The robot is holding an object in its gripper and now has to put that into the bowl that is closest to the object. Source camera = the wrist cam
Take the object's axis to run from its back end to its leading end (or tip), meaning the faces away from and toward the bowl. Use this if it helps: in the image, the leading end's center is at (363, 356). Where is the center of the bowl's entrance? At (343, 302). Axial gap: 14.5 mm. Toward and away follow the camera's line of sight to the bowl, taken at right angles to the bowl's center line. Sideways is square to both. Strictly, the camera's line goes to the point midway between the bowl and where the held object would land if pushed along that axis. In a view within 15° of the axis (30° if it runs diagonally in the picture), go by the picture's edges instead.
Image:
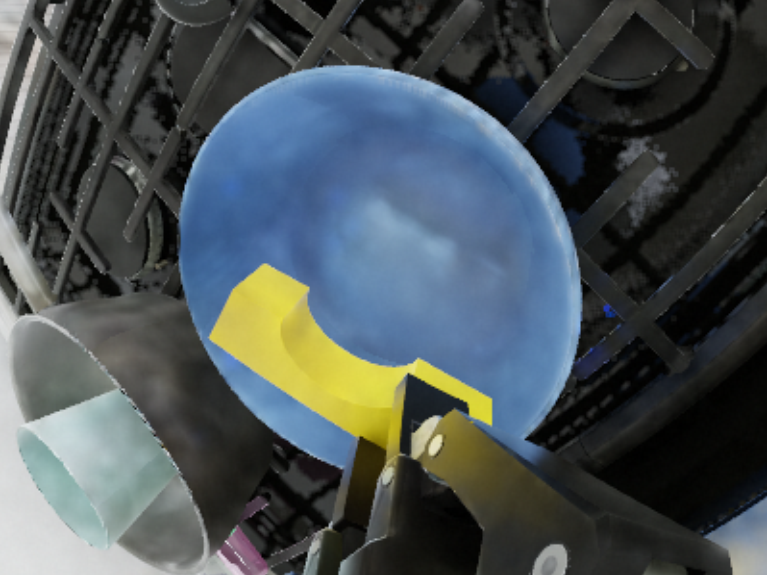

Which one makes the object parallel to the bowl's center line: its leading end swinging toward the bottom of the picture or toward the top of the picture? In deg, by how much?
Down, 8°

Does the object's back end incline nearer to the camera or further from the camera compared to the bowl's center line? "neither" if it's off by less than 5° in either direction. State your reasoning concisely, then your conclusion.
Leading end at (363, 356)
20 mm back along its center line: (348, 387)
If it were straight, that would be at (335, 385)
The difference has a component of 6.6 px nearer to the camera
At about 2.36 px/mm, that's 6.6 / 2.36 = 2.8 mm
Its back end leans asin(2.8 / 20) = 8° that way, so its leading end points further from the camera
So: Nearer
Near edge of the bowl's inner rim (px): (499, 140)
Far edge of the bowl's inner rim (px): (244, 399)
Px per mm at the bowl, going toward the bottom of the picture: 2.7
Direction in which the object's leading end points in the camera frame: [0.20, -0.19, 0.96]
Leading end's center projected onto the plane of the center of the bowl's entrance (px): (380, 337)
